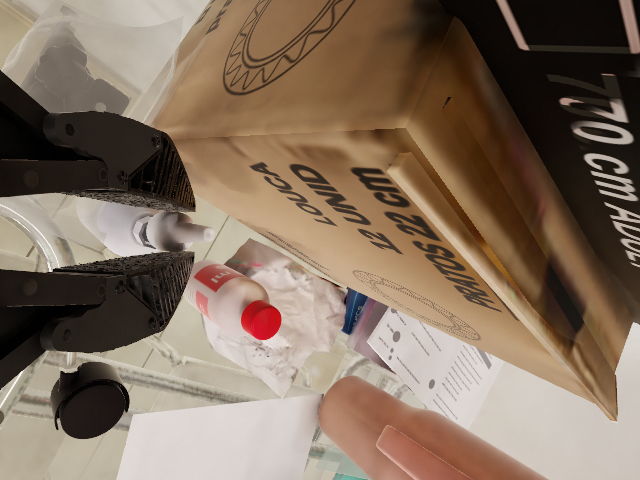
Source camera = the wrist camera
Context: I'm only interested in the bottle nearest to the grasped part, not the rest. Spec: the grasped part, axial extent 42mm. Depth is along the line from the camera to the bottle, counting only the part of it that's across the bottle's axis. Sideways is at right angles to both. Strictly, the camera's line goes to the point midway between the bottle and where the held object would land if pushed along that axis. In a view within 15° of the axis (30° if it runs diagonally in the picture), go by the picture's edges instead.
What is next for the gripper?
Tilt the grasped part's rear end 10° toward the bottom of the picture and 3° nearer to the camera, pivoting on its leading end. Shift the grasped part 3.8 mm toward the bottom of the picture and 3.1 mm nearer to the camera. Then guide it straight on.
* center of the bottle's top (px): [154, 234]
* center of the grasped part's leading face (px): [165, 231]
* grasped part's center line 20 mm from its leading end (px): [184, 232]
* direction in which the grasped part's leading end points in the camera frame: [-0.72, -0.05, 0.70]
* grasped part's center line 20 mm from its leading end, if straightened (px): [179, 238]
